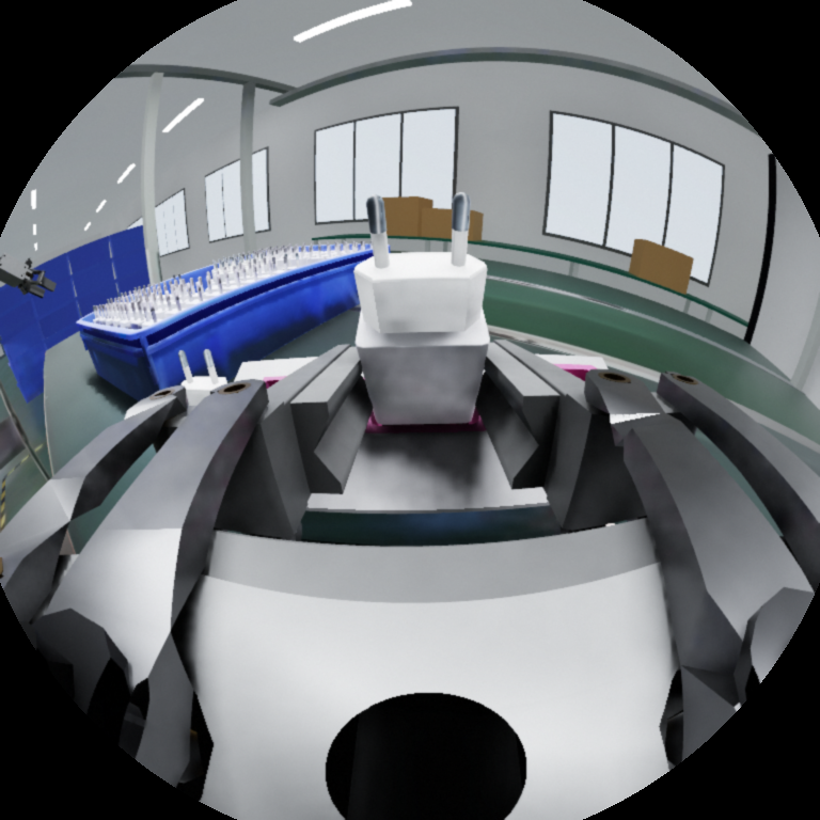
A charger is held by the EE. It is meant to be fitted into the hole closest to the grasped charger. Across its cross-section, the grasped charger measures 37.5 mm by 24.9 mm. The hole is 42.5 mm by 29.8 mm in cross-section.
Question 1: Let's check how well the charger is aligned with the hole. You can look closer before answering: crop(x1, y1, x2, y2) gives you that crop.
crop(220, 120, 590, 490)
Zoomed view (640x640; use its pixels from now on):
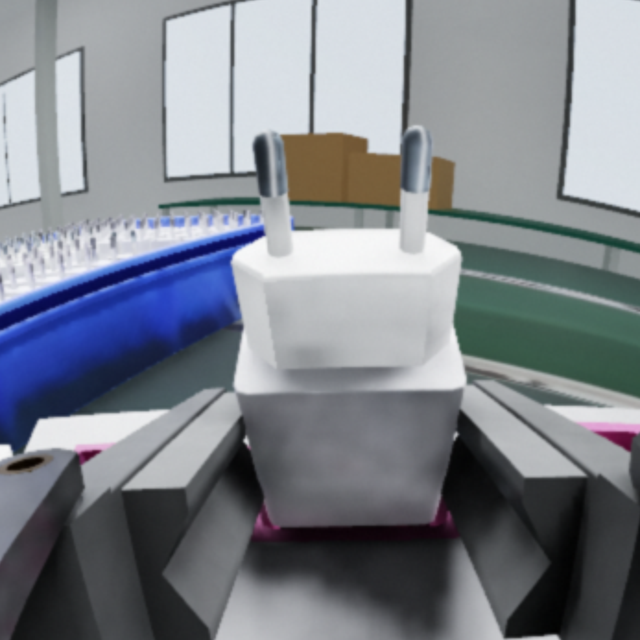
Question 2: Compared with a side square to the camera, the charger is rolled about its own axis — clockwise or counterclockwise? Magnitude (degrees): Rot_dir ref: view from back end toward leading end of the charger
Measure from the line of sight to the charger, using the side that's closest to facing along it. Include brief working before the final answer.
Across its leading end, its midline runs from (271, 482) to (431, 479)
Square to the camera, that would run from (271, 482) to (431, 479)
So it's rolled about 0°
=> 0 deg
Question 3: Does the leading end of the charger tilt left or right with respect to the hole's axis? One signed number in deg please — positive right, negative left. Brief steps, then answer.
Leading end at (351, 481)
50 mm back along its center line: (347, 303)
If it were straight, that would be at (354, 294)
The difference has a component of 6.4 px left
At about 6.18 px/mm, that's 6.4 / 6.18 = 1.0 mm
Its back end leans asin(1.0 / 50) = 1° that way, so its leading end points right
=> +1
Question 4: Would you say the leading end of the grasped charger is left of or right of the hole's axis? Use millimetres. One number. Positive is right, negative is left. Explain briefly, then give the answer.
Leading end at (351, 481), hole at (353, 474)
Gap along the axis ≈ 1.0 mm
Pushed straight in, it lands at (351, 483)
Its miss has a component of 1.1 px left
Scale that way ≈ 4.25 px/mm
Offset = 1.1 / 4.25 = 0.3 mm
=> -0.3
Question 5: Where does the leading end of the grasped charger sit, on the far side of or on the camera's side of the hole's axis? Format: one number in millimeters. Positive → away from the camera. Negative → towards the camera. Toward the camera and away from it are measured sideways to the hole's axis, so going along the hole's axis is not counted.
-2.7
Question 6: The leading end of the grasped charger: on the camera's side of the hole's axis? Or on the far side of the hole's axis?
Camera's side
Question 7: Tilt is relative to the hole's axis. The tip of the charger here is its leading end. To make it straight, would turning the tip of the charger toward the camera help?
Yes
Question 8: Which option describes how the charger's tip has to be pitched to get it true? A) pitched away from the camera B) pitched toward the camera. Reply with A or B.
B
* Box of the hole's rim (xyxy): [259, 428, 449, 529]
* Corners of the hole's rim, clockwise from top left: (268, 430), (433, 428), (449, 525), (259, 529)
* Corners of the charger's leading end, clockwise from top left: (274, 441), (426, 438), (437, 525), (268, 529)
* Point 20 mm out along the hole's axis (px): (354, 414)
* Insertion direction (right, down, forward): [0.02, 0.58, 0.81]
